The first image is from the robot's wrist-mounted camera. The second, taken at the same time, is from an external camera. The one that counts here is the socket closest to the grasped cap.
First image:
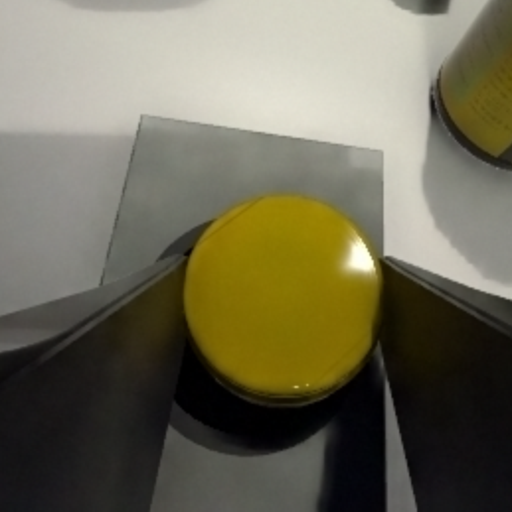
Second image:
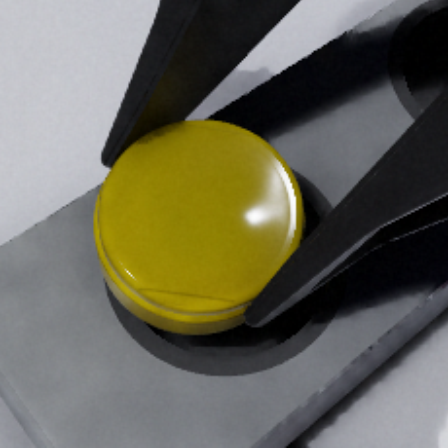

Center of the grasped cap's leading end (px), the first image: (282,305)
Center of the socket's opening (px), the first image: (251,323)
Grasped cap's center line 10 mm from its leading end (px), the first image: (283,292)
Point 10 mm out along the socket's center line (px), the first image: (256,313)
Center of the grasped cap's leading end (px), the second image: (197,236)
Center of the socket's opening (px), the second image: (228,256)
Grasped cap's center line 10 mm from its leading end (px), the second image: (201,219)
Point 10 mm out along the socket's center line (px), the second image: (230,233)
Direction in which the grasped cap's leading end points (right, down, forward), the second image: [-0.22, 0.49, 0.85]
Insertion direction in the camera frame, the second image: [-0.15, 0.60, 0.79]
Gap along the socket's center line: 4.0 mm
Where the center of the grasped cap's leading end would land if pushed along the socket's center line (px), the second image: (197,245)
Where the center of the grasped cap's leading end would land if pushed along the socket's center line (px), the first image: (279,309)

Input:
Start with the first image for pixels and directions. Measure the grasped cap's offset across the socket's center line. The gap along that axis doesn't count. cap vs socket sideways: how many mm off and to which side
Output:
6.1 mm, right

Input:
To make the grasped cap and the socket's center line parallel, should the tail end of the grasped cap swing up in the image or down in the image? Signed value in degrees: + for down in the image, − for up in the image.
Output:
2.4

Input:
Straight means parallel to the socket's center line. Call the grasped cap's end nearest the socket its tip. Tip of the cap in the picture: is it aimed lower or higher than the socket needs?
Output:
lower

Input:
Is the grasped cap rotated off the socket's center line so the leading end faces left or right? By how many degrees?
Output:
7.6° right

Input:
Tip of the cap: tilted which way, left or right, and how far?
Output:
7.6° to the right

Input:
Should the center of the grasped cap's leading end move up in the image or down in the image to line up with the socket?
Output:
Down
